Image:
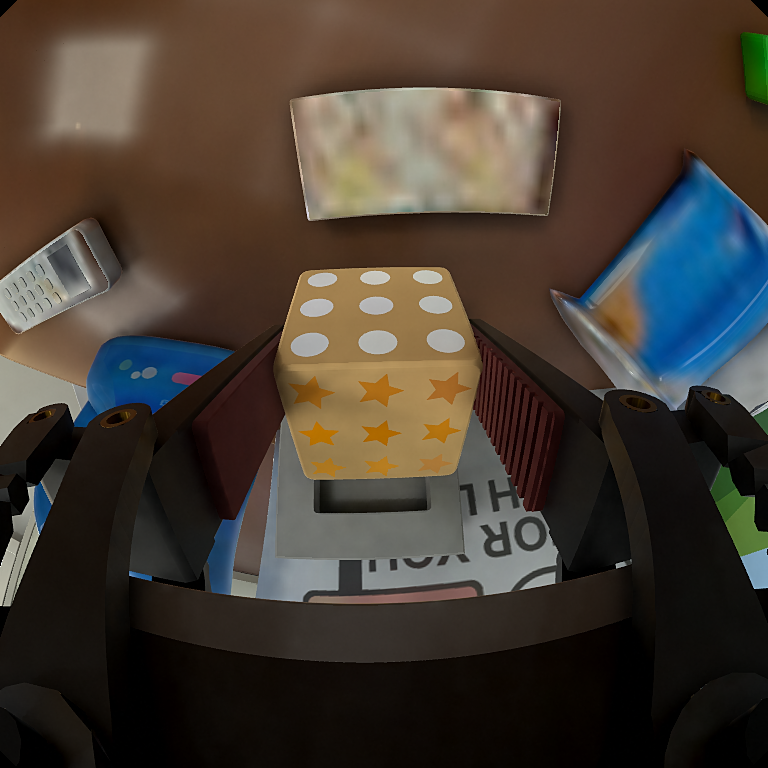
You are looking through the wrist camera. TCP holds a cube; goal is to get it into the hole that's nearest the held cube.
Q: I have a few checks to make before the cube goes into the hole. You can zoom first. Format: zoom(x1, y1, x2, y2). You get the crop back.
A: zoom(160, 190, 510, 540)
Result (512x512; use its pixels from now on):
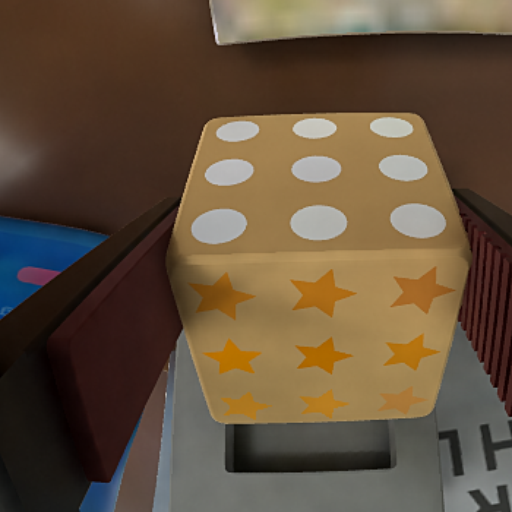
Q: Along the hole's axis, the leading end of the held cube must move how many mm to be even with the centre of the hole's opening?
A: 35.1 mm
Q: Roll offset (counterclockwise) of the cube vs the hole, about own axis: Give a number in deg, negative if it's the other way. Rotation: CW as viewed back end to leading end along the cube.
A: 0
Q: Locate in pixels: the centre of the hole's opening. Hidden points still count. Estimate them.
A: [308, 389]
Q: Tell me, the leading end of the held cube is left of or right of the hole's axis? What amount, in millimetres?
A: 4.8 mm right
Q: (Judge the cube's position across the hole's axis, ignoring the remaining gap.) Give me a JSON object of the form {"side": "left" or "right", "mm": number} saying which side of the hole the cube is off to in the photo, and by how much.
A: {"side": "right", "mm": 4.8}
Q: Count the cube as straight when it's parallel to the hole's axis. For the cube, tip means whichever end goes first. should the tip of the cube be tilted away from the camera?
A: yes
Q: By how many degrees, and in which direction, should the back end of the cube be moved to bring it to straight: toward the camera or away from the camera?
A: 19°, toward the camera
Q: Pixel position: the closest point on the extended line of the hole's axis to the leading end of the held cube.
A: [304, 356]
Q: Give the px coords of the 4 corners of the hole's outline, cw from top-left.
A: [228, 315], [385, 310], [397, 468], [224, 472]
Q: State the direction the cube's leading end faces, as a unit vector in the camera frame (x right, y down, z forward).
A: [0.00, 0.71, 0.70]
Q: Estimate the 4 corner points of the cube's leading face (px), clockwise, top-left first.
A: [230, 274], [403, 269], [432, 418], [212, 426]
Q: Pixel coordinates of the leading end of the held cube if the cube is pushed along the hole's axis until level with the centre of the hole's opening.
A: [321, 374]
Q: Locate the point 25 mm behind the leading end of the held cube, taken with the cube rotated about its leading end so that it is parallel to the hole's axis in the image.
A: [318, 302]
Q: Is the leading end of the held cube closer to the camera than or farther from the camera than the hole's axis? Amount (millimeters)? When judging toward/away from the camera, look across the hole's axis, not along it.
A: 4.8 mm farther
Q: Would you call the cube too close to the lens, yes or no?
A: No
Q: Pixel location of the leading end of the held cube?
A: [319, 339]
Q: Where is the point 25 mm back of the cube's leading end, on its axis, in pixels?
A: [318, 275]
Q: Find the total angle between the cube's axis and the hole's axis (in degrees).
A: 19
